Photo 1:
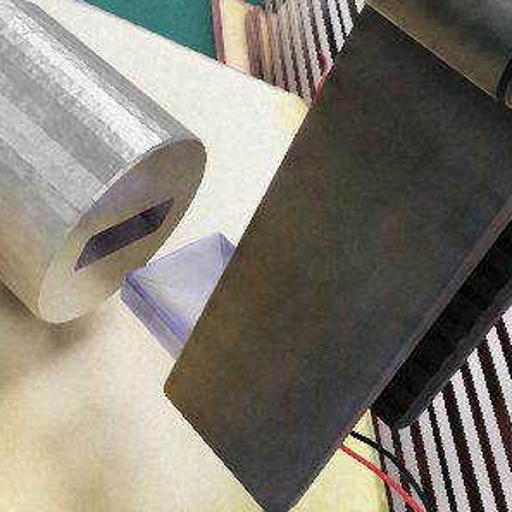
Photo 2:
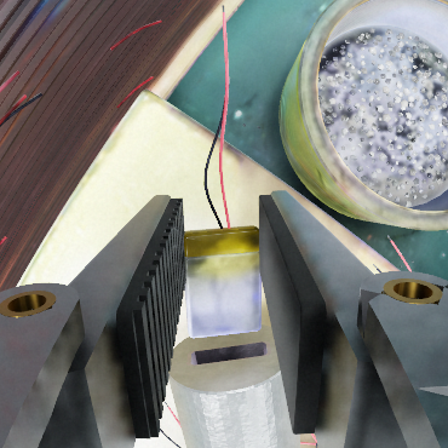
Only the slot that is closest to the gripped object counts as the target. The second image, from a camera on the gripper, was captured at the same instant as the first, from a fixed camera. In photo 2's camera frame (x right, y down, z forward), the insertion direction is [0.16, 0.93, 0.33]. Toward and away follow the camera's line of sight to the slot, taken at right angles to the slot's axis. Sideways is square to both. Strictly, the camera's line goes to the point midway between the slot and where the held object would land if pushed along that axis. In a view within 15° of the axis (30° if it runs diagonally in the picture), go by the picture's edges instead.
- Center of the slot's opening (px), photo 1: (126, 233)
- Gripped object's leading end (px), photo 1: (168, 260)
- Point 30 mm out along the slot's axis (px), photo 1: (274, 368)
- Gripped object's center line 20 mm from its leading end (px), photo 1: (260, 358)
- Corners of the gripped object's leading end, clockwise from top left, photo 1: (123, 272), (220, 226), (210, 249), (114, 297)
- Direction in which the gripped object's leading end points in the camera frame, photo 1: [-0.61, -0.60, 0.51]
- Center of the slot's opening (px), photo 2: (228, 353)
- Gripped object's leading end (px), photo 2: (224, 331)
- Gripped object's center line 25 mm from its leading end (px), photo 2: (221, 244)
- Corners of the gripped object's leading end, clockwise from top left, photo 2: (187, 330), (257, 322), (261, 331), (189, 340)
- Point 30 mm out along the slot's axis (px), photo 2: (212, 255)
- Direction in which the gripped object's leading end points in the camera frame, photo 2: [0.04, 0.94, 0.34]
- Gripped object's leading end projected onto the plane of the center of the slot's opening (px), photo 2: (228, 356)
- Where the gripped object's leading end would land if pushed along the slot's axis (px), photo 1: (130, 225)
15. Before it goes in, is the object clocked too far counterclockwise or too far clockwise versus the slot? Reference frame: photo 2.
counterclockwise
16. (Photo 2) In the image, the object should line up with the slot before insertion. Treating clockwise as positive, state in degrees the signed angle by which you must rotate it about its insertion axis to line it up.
+9°
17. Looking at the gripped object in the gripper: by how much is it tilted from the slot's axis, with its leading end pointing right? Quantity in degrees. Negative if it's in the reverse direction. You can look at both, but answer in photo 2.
-7
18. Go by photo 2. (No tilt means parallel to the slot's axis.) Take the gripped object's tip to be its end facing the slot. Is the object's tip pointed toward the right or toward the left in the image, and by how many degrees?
Toward the left, 7°
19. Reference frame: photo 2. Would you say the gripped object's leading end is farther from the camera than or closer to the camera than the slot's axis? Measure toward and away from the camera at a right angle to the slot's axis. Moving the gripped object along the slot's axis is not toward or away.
Closer
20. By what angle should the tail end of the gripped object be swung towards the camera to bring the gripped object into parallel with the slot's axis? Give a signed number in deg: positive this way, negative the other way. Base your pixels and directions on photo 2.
-1
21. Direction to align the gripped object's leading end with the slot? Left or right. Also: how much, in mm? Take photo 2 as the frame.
0.2 mm right
